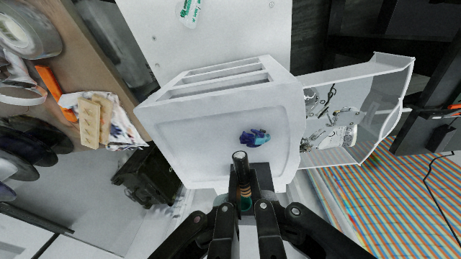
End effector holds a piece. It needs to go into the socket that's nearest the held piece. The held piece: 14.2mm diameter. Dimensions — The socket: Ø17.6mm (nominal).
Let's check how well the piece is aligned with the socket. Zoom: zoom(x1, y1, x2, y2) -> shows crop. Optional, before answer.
zoom(200, 150, 300, 250)
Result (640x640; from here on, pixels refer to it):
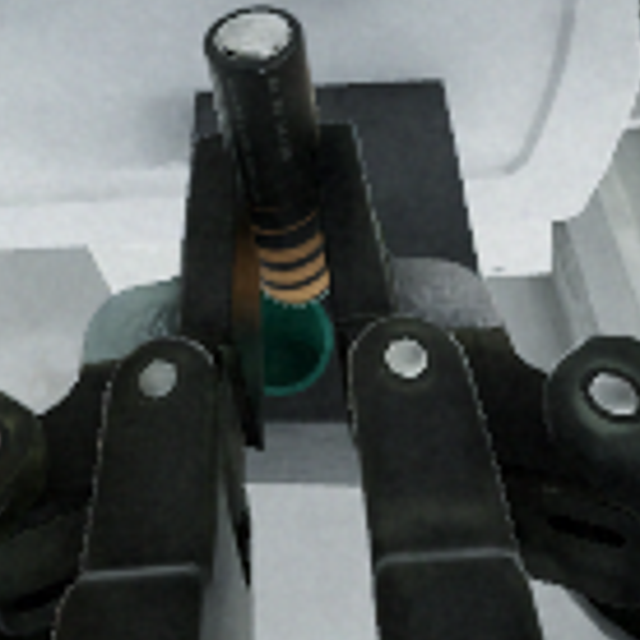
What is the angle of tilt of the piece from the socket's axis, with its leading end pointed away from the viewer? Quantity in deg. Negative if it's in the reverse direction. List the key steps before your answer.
Leading end at (298, 274)
50 mm back along its center line: (252, 37)
If it were straight, that would be at (264, 74)
The difference has a component of 41.2 px away from the viewer
At about 5.63 px/mm, that's 41.2 / 5.63 = 7.3 mm
Its back end leans asin(7.3 / 50) = 8° that way, so its leading end points toward the viewer
Final answer: -8
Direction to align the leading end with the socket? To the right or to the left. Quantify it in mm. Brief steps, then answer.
Leading end at (298, 274), socket at (278, 337)
Gap along the axis ≈ 28.7 mm
Pushed straight in, it lands at (312, 355)
Its miss has a component of 30.7 px to the right
Scale that way ≈ 5.39 px/mm
Offset = 30.7 / 5.39 = 5.7 mm
Final answer: Left, 5.7 mm
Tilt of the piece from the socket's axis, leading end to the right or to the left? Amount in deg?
Right, 1°
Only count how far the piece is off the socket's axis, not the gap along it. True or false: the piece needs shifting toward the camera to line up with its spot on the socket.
False
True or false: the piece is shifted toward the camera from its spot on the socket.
True
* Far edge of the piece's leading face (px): (291, 240)
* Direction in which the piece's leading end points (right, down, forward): [0.18, 0.87, 0.46]
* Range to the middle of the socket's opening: 18.7 cm
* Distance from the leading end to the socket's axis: 7.2 mm
